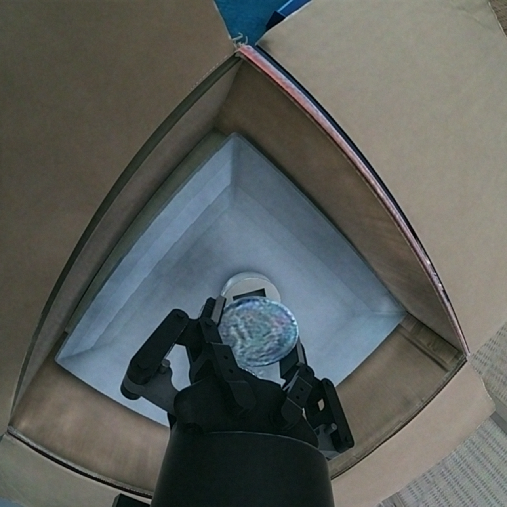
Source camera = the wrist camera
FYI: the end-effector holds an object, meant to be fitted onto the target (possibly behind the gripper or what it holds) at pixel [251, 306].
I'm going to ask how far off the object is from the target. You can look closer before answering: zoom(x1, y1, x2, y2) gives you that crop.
zoom(120, 210, 310, 400)
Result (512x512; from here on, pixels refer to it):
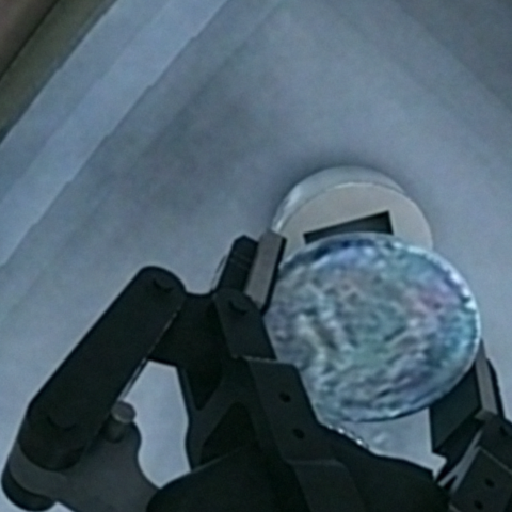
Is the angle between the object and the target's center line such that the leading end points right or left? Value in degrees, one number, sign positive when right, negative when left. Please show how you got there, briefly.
Leading end at [364, 330]
10 mm back along its center line: [364, 352]
If it were straight, that would be at [372, 351]
The difference has a component of 7.8 px left
At about 3.68 px/mm, that's 7.8 / 3.68 = 2.1 mm
Its tail end leans asin(2.1 / 10) = 12° that way, so its leading end points right
So: +12
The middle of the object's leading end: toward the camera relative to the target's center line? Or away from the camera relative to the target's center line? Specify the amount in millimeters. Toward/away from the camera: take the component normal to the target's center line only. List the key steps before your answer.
Leading end at [364, 330], target at [355, 259]
Gap along the axis ≈ 57.0 mm
Pushed straight on, it lands at [331, 242]
Its miss has a component of 24.6 px toward the camera
Scale that way ≈ 2.41 px/mm
Offset = 24.6 / 2.41 = 10.2 mm
So: 10.2 mm toward
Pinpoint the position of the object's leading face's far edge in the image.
[397, 410]
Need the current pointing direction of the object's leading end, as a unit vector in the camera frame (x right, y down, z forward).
[0.01, -0.31, 0.95]
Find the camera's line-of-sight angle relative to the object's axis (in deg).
36
